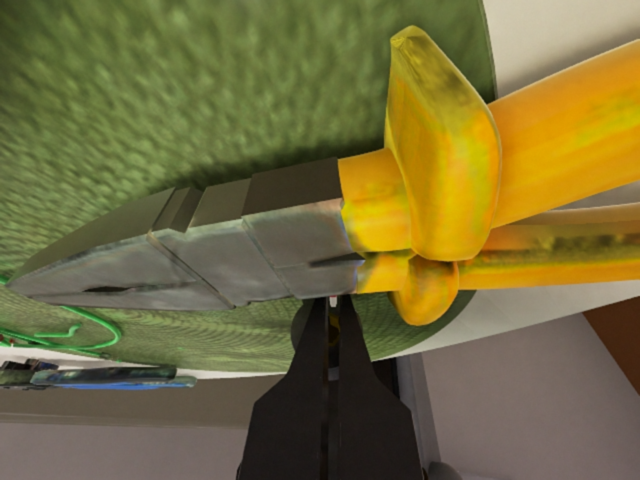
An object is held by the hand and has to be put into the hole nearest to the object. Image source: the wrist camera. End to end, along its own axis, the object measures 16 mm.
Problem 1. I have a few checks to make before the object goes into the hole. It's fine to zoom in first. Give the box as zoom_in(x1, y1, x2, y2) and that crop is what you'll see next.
zoom_in(270, 270, 370, 370)
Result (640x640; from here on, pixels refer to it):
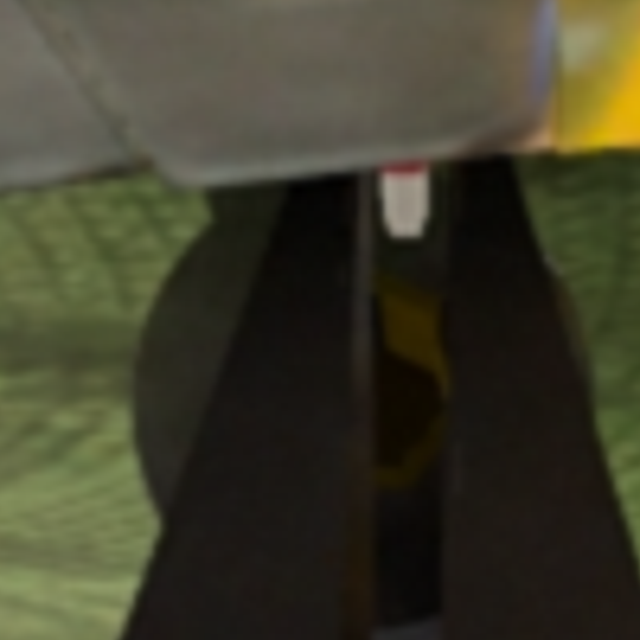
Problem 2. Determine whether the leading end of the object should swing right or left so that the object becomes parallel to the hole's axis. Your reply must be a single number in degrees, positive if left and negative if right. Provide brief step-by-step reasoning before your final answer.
Leading end at (404, 223)
10 mm back along its center line: (400, 131)
If it were straight, that would be at (394, 138)
The difference has a component of 7.3 px right
At about 20.52 px/mm, that's 7.3 / 20.52 = 0.4 mm
Its tail end leans asin(0.4 / 10) = 2° that way, so its leading end points left
Answer: -2
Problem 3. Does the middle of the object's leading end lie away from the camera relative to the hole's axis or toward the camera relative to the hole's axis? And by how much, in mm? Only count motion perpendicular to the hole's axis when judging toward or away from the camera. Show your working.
Leading end at (404, 223), hole at (358, 374)
Gap along the axis ≈ 2.4 mm
Pushed straight in, it lands at (406, 241)
Its miss has a component of 123.1 px away from the camera
Scale that way ≈ 18.4 px/mm
Offset = 123.1 / 18.4 = 6.7 mm
Answer: 6.7 mm away
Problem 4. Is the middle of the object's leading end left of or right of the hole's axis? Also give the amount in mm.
3.7 mm right
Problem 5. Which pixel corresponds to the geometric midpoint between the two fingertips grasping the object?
(401, 38)
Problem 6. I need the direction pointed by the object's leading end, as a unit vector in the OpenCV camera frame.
[0.06, 0.66, 0.75]
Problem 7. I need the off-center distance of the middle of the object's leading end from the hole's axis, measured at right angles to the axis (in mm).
7.6
